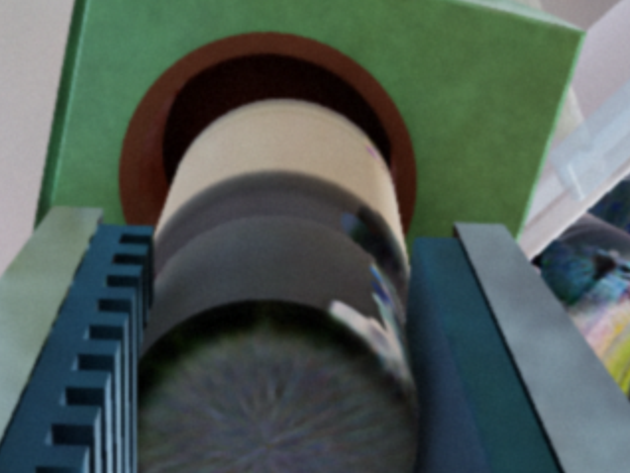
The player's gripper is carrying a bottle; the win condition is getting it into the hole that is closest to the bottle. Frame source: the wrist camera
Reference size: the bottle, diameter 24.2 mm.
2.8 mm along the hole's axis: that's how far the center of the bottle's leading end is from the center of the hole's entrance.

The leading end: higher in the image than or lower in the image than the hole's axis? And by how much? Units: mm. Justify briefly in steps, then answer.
Leading end at x=282, y=208, hole at x=266, y=185
Gap along the axis ≈ 2.8 mm
Pushed straight in, it lands at x=284, y=202
Its miss has a component of 16.6 px down in the image
Scale that way ≈ 8.87 px/mm
Offset = 16.6 / 8.87 = 1.9 mm
Answer: 1.9 mm lower
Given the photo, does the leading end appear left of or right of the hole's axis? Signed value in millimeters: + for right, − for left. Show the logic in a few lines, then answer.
Leading end at x=282, y=208, hole at x=266, y=185
Gap along the axis ≈ 2.8 mm
Pushed straight in, it lands at x=284, y=202
Its miss has a component of 17.5 px right
Scale that way ≈ 9.01 px/mm
Offset = 17.5 / 9.01 = 1.9 mm
Answer: 1.9
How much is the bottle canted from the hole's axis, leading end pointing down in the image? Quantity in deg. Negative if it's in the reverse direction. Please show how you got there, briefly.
Leading end at x=282, y=208
50 mm back along its center line: x=268, y=396
If it were straight, that would be at x=245, y=371
The difference has a component of 25.4 px down in the image
At about 13.26 px/mm, that's 25.4 / 13.26 = 1.9 mm
Its back end leans asin(1.9 / 50) = 2° that way, so its leading end points up in the image
Answer: -2
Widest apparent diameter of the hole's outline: 259 px
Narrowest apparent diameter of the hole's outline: 253 px
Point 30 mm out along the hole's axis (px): x=244, y=257
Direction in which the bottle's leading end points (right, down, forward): [0.03, -0.38, 0.93]
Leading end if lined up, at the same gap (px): x=265, y=191
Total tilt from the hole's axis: 3°
